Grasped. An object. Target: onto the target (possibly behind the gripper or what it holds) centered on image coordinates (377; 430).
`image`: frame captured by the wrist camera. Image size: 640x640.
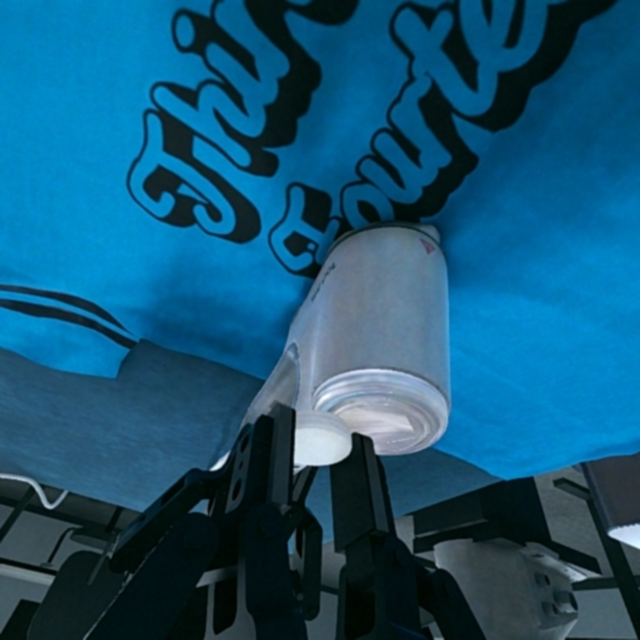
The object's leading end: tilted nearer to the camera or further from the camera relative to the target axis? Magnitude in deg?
further, 2.1°

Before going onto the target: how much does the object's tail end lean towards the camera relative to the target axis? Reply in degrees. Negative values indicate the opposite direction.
2.1

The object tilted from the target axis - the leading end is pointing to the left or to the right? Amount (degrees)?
left, 6.0°

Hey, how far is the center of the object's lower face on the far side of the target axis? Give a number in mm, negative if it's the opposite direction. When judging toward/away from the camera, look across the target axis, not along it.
-1.7

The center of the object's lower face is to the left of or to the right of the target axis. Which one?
left

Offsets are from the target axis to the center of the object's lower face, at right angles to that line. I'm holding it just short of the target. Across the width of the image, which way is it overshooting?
To the left.

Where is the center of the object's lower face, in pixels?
(313, 428)

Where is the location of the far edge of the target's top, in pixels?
(372, 452)

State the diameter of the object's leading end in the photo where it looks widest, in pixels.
68 px

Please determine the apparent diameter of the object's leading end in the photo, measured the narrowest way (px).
36 px

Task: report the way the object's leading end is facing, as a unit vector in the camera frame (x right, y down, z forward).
[0.03, -0.67, 0.74]

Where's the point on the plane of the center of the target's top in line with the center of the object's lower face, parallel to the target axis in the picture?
(315, 420)

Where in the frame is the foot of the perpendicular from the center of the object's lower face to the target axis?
(377, 438)

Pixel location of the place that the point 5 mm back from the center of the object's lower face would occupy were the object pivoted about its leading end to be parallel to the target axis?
(312, 440)
